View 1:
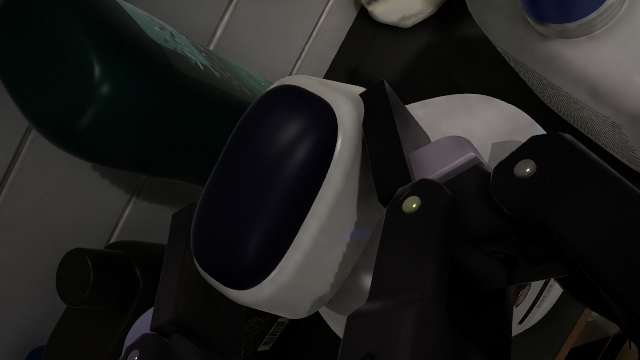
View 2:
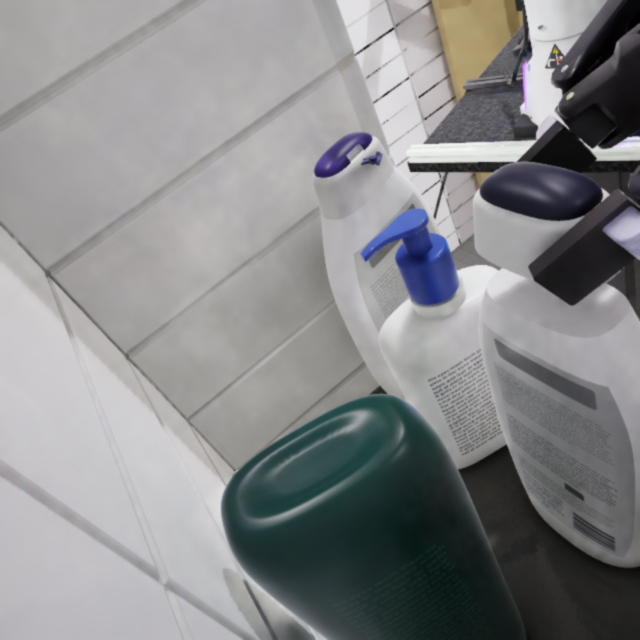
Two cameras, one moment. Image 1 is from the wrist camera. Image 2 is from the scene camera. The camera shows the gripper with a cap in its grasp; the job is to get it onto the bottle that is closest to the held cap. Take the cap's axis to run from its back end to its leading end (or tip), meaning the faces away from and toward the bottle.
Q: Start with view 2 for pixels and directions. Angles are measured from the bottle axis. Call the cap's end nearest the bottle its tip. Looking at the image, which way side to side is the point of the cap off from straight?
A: Left

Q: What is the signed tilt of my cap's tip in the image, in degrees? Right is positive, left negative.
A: -2°

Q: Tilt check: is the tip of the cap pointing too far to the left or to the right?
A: left

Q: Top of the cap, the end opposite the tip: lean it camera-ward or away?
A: Camera-ward

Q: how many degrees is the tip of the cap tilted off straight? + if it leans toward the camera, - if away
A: +2°

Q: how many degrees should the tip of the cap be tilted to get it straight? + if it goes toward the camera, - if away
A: -2°

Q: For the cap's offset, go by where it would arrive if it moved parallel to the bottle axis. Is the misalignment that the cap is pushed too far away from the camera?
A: No

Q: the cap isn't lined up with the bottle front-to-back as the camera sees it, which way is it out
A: forward, toward the camera

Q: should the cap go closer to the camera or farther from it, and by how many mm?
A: farther from the camera, 2 mm
